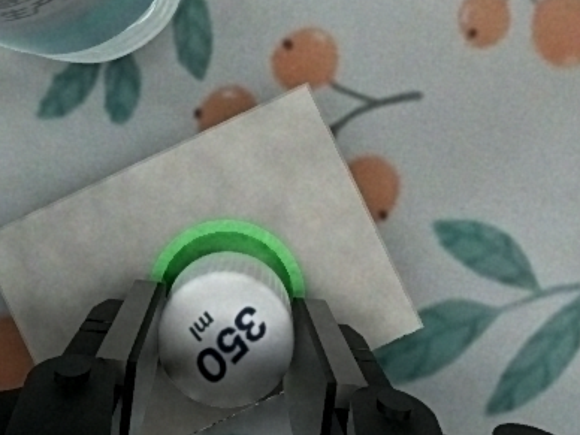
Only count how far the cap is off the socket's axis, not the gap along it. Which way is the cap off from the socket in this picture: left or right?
right
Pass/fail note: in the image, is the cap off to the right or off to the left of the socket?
Off to the right
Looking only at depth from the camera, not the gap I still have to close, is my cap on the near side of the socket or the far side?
It's on the far side.
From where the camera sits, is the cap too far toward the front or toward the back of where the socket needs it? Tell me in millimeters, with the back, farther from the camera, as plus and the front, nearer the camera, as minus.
+2.4 mm
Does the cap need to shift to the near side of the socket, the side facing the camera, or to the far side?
near
